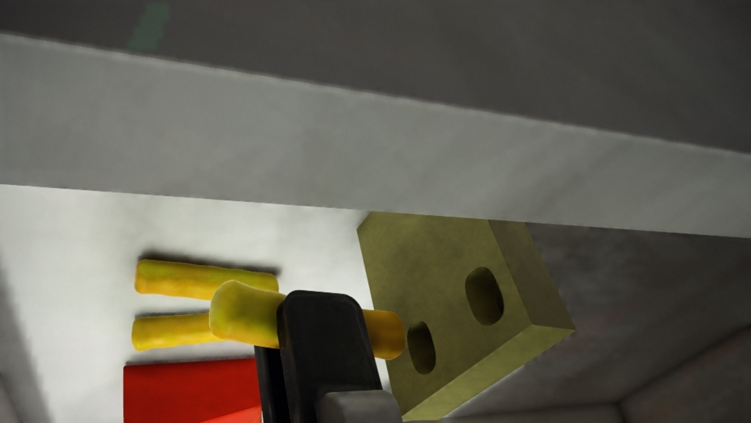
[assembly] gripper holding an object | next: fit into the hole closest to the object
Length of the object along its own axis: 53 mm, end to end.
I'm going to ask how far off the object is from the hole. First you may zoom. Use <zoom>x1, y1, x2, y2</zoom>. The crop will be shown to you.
<zoom>200, 73, 550, 423</zoom>
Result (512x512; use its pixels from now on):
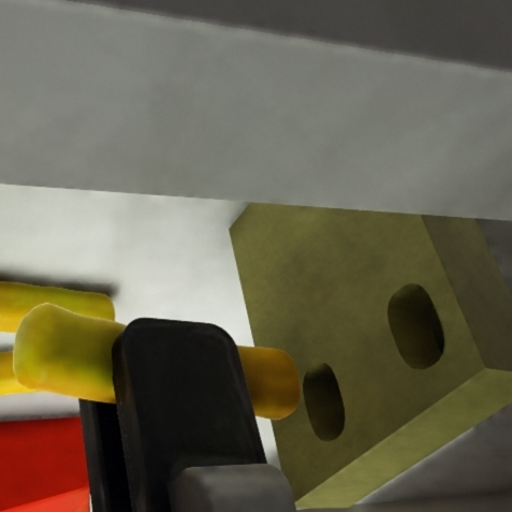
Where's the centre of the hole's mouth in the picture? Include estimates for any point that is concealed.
(323, 401)
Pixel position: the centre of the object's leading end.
(290, 384)
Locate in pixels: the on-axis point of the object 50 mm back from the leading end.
(41, 343)
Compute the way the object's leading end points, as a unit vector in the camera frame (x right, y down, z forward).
[0.82, 0.25, 0.51]
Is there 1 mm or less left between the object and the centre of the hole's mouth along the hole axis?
no
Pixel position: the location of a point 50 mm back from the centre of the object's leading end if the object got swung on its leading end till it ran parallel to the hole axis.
(36, 362)
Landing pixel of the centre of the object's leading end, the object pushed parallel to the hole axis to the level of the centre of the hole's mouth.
(334, 388)
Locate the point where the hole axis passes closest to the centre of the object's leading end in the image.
(279, 398)
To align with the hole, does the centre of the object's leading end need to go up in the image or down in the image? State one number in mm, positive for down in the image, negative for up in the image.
3
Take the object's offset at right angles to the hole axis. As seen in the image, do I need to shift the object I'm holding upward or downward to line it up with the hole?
downward
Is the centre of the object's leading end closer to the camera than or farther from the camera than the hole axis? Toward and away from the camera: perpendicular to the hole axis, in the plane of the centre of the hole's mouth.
closer
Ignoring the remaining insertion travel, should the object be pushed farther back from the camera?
Yes.
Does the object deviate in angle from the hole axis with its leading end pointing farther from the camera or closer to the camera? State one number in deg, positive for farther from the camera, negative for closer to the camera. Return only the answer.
1
